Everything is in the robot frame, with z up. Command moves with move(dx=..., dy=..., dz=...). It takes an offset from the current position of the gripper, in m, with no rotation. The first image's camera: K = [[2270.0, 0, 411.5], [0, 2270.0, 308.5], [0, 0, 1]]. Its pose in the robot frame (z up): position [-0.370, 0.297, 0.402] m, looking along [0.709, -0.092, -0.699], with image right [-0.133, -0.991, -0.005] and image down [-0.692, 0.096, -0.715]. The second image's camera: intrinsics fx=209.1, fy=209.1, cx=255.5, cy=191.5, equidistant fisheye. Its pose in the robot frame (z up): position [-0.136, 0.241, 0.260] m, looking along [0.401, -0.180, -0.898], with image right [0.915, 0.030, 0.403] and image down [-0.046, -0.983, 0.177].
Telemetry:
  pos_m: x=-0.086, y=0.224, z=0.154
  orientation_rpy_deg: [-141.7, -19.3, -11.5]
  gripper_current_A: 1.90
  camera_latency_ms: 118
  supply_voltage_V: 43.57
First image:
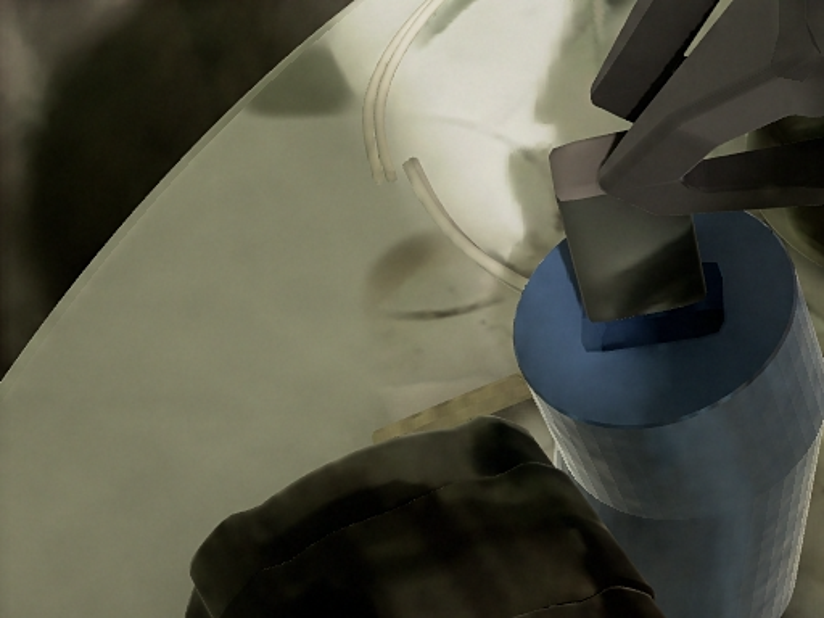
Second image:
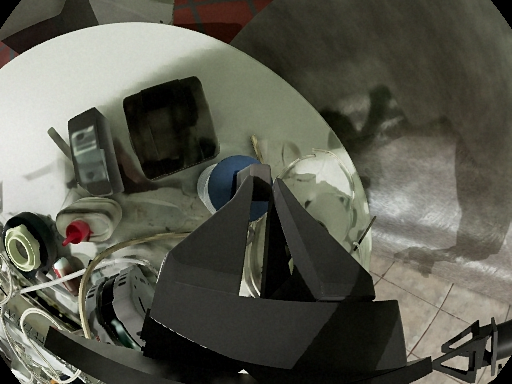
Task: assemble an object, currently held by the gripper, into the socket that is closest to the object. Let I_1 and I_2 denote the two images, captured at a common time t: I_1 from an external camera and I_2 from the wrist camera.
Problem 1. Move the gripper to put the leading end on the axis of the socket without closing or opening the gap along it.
move(dx=0.000, dy=0.000, dz=0.000)
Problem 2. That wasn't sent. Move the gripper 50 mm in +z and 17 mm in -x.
move(dx=-0.017, dy=0.000, dz=0.050)
